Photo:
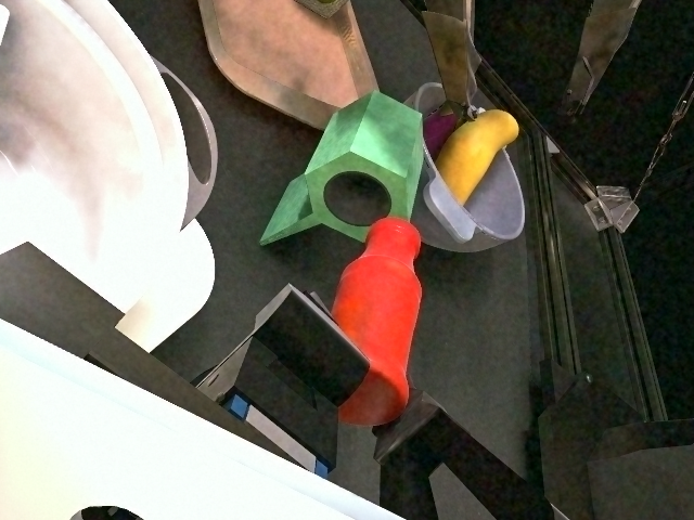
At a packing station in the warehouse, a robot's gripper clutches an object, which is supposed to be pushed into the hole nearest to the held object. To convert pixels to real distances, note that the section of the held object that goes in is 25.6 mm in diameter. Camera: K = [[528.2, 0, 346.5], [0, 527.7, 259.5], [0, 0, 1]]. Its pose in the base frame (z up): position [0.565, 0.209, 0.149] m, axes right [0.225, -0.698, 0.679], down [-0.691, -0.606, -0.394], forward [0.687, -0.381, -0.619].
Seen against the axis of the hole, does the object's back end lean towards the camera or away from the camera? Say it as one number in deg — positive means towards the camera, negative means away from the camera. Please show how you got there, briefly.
If it were straight, the object would be seen about 43° from end-on
It's seen about 38° from end-on
Its back end leans 43 - 38 = 5° towards the camera, so its leading end points away from the camera
So: 5

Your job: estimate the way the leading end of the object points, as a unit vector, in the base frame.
[1.00, -0.06, -0.06]

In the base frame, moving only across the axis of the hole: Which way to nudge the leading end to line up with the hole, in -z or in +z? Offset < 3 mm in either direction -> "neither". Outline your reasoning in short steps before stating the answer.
Move right ≈ -19.0 mm, along [0.00, -0.83, 0.56]
Move away from the camera ≈ 3.3 mm, along [0.00, -0.56, -0.83]
z: -19.0 × 0.56 + 3.3 × -0.83 = -13.4 mm
So: -z

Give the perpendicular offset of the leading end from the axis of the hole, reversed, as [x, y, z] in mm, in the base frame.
[0.0, 13.9, -13.3]

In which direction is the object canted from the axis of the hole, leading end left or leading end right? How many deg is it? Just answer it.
Right, 1°

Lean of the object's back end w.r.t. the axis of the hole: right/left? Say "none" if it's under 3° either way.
none

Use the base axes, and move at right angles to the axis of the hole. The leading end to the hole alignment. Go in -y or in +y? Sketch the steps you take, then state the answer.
Move right ≈ -19.0 mm, along [0.00, -0.83, 0.56]
Move away from the camera ≈ 3.3 mm, along [0.00, -0.56, -0.83]
y: -19.0 × -0.83 + 3.3 × -0.56 = 13.9 mm
So: +y

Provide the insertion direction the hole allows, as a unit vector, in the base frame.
[1.00, 0.00, 0.00]

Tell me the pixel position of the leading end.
(394, 237)

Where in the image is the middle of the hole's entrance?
(357, 200)

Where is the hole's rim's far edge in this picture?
(351, 223)

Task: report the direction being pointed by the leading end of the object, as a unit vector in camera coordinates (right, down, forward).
[0.23, -0.63, 0.74]

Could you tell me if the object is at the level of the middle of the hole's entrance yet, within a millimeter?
No

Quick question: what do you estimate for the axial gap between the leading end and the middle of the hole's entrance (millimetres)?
19.7 mm

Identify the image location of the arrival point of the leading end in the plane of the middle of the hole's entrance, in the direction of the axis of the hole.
(401, 206)
